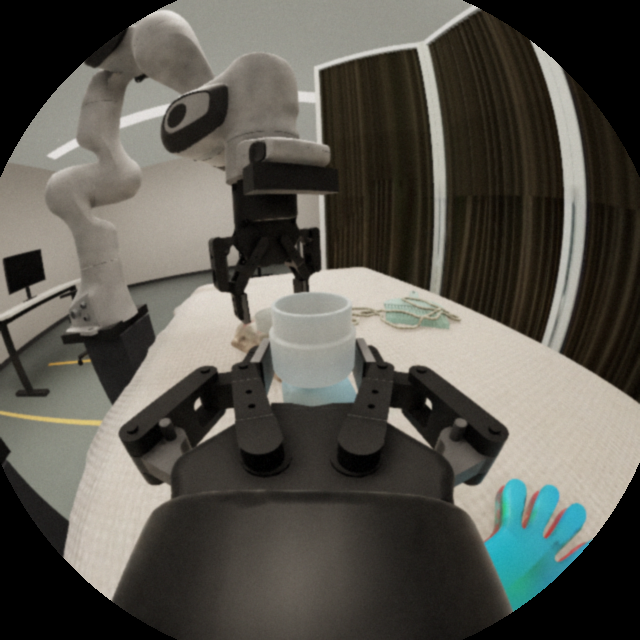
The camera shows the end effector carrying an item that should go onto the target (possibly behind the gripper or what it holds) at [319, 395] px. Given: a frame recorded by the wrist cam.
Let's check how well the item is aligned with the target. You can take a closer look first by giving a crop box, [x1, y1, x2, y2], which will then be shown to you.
[140, 280, 380, 520]
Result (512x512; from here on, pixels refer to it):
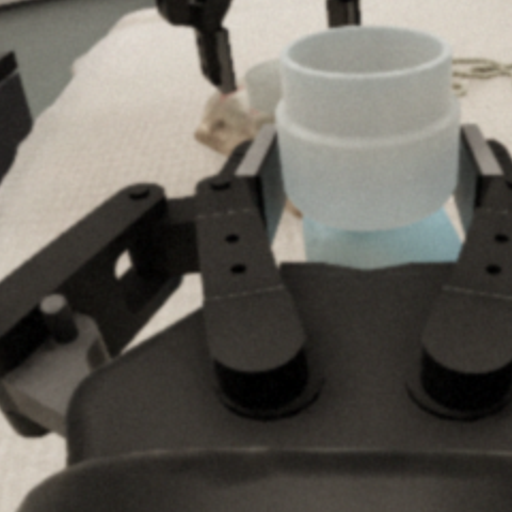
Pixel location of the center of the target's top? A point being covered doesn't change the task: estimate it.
(383, 246)
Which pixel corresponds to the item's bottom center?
(370, 181)
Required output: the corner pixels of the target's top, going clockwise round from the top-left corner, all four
(302, 213), (438, 194), (481, 281), (311, 310)
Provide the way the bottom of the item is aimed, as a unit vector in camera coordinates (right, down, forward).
[0.02, 0.93, 0.36]
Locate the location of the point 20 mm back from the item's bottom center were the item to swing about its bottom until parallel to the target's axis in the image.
(366, 119)
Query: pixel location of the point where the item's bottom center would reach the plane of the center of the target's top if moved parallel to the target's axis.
(375, 252)
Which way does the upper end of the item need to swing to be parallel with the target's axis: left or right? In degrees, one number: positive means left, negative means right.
1
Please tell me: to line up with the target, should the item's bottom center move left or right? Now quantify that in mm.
3 mm right
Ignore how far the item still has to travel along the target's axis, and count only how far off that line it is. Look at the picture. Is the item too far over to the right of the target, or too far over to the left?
left
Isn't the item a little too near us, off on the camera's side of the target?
Yes
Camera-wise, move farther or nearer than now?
Farther
